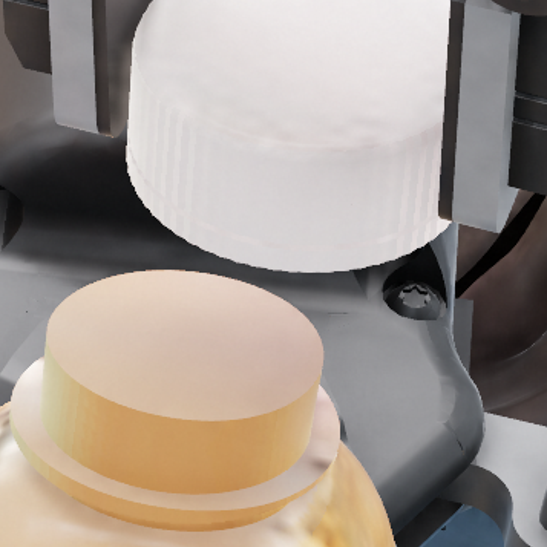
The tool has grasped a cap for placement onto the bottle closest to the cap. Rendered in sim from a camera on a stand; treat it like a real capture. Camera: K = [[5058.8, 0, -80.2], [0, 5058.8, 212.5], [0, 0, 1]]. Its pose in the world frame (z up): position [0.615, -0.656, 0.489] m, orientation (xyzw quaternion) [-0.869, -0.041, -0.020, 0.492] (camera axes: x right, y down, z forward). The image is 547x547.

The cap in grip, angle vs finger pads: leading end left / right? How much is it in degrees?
0°
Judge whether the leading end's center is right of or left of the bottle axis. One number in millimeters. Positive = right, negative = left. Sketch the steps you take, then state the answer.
Leading end at [298, 165], bottle at [186, 342]
Gap along the axis ≈ 25.1 mm
Pushed straight on, it lands at [273, 353]
Its miss has a component of 87.7 px right
Scale that way ≈ 8.71 px/mm
Offset = 87.7 / 8.71 = 10.1 mm
Answer: 10.1
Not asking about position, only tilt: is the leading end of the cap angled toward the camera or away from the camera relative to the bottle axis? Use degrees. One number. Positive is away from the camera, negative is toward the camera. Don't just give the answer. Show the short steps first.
Leading end at [298, 165]
10 mm back along its center line: [304, 94]
If it were straight, that would be at [308, 88]
The difference has a component of 5.9 px toward the camera
At about 4.38 px/mm, that's 5.9 / 4.38 = 1.3 mm
Its rear end leans asin(1.3 / 10) = 7° that way, so its leading end points away from the camera
Answer: 7
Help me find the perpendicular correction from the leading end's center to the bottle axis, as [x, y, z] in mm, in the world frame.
[-10.1, 0.5, 0.0]
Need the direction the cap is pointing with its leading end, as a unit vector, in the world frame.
[0.05, 0.13, -0.99]
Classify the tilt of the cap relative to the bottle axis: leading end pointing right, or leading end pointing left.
right
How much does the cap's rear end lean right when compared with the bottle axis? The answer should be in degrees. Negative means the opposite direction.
-2
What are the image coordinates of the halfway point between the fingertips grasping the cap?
[303, 87]
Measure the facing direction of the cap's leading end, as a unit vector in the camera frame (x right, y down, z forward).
[-0.02, 0.78, 0.62]
